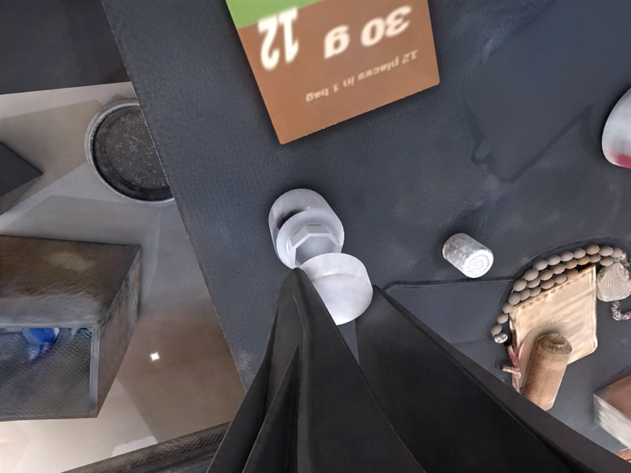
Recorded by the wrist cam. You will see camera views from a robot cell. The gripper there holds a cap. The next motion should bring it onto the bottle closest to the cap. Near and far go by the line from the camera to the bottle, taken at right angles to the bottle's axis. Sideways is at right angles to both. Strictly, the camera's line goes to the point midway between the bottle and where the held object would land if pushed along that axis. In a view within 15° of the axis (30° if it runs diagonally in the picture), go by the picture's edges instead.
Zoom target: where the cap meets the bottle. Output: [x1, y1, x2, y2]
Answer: [240, 190, 380, 330]
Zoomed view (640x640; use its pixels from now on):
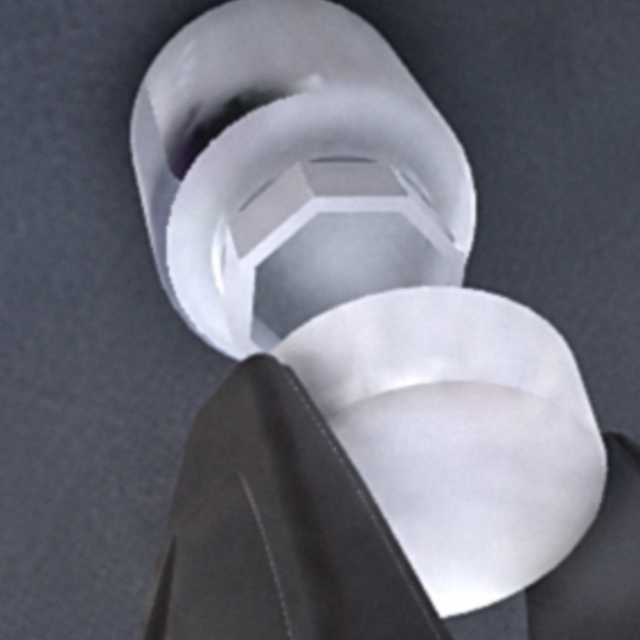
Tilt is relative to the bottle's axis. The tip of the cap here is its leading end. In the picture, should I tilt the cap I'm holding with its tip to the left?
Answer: Yes
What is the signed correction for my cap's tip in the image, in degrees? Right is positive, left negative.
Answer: -9°
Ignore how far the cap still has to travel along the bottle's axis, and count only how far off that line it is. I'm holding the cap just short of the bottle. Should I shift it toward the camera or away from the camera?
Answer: I should shift it away from the camera.
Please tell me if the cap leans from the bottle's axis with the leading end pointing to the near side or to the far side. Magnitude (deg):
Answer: 10° to the near side
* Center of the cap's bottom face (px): [405, 404]
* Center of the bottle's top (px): [350, 301]
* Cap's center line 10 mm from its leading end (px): [427, 502]
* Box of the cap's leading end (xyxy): [234, 272, 573, 517]
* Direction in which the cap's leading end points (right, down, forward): [-0.13, -0.62, 0.77]
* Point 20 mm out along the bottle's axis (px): [407, 425]
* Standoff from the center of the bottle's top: 18 mm
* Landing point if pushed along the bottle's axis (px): [353, 291]
